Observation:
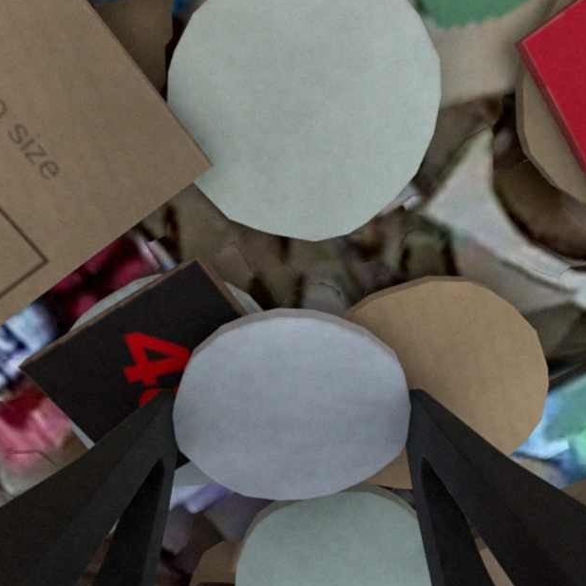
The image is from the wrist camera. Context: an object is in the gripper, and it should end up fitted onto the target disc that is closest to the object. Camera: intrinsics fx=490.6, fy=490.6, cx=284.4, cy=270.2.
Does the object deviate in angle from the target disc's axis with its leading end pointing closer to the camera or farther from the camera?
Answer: Closer
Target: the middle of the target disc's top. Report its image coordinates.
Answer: (424, 395)
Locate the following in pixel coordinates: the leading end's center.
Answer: (292, 409)
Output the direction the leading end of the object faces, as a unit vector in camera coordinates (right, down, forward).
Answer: [-0.02, -0.43, 0.90]
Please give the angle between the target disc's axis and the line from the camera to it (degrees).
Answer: 36
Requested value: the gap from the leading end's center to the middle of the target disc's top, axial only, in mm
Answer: 3.4
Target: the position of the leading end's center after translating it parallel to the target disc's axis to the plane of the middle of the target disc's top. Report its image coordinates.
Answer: (292, 401)
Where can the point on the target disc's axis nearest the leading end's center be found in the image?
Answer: (428, 404)
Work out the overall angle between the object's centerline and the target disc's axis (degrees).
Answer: 7
